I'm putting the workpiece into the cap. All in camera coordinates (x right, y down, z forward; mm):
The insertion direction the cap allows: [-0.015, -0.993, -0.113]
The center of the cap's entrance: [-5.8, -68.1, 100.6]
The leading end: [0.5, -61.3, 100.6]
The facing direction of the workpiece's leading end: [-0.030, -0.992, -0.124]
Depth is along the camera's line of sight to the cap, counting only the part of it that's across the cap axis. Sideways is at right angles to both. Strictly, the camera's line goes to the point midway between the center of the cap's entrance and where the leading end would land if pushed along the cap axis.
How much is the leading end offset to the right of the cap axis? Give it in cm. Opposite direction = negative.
+0.62
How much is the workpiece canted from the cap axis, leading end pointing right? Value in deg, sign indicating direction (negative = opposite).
-1
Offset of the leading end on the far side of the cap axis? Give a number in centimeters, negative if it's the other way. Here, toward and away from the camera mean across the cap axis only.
-0.09
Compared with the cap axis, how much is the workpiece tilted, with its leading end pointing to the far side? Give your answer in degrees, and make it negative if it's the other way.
-1
